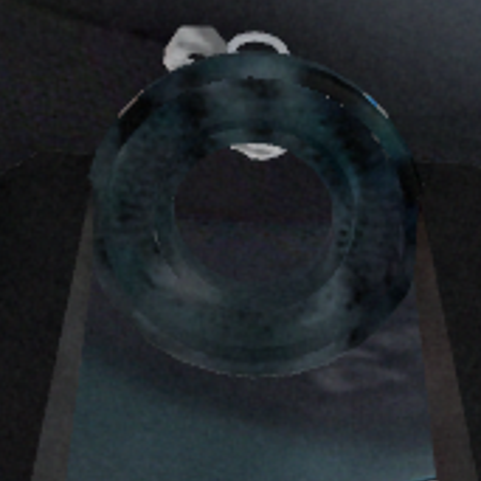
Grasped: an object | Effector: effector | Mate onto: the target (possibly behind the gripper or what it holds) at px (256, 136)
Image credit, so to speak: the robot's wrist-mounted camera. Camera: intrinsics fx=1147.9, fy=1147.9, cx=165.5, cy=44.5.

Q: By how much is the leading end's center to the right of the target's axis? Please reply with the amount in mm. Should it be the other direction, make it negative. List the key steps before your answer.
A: Leading end at [252, 208], target at [256, 136]
Gap along the axis ≈ 15.1 mm
Pushed straight on, it lands at [253, 135]
Its miss has a component of 2.7 px to the left
Scale that way ≈ 6.49 px/mm
Offset = 2.7 / 6.49 = 0.4 mm
Final answer: -0.4
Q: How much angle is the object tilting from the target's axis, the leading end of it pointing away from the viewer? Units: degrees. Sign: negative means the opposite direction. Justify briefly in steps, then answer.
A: If it were straight, the object would be seen about 47° from end-on
It's seen about 21° from end-on
Its tail end leans 47 - 21 = 26° toward the viewer, so its leading end points away from the viewer
Final answer: 26
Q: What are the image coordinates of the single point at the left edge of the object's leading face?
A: [90, 204]
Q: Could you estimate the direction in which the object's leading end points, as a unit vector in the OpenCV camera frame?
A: [0.09, -0.23, 0.97]
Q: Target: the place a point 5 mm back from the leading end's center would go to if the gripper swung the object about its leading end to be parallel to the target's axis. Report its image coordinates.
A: [252, 234]
